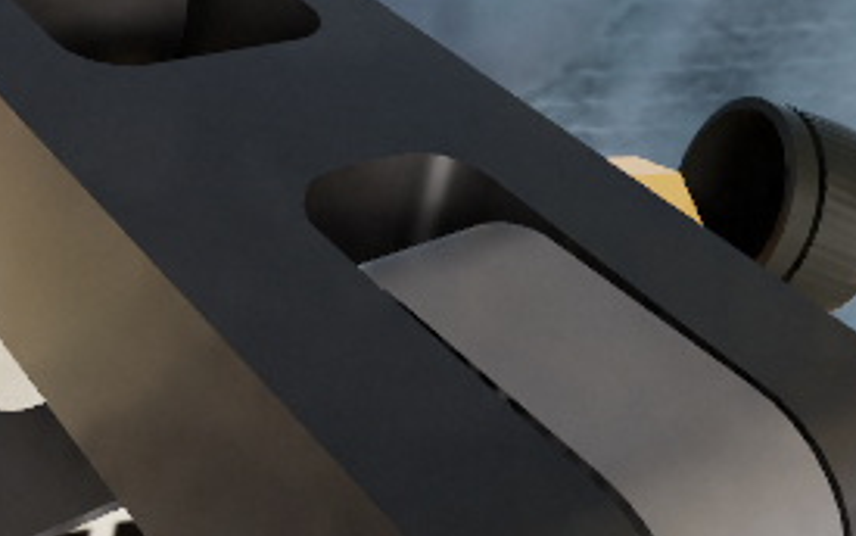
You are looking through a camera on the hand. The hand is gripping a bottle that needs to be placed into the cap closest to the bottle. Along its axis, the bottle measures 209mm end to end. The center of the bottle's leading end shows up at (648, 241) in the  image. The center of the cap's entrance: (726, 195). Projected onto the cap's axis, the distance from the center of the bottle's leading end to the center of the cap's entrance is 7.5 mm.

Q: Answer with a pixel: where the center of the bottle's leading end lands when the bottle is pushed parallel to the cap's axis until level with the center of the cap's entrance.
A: (692, 253)
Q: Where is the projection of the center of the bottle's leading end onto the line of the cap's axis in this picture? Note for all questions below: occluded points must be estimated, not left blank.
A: (680, 183)
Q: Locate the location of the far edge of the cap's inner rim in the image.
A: (677, 185)
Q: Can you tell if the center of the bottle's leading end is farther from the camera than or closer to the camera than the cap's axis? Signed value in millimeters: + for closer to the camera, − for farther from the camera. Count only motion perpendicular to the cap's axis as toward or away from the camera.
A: -4.5
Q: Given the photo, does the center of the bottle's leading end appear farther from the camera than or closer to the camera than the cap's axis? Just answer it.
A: Farther
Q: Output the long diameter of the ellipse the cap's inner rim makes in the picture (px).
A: 182
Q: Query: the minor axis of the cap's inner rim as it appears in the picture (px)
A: 105
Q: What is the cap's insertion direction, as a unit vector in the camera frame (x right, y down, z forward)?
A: [0.92, 0.25, 0.30]
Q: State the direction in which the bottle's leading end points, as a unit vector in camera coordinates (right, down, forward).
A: [0.89, -0.02, 0.46]
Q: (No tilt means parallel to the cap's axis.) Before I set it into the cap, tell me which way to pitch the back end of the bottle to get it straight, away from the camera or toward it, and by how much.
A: Away from the camera by 11°
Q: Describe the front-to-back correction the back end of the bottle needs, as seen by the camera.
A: Leaning away from the camera
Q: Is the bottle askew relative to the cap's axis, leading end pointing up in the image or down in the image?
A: Up
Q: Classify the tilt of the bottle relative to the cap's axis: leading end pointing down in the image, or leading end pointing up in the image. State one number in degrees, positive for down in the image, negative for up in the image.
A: -15
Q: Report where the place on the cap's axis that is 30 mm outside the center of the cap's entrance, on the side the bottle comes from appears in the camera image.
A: (536, 143)
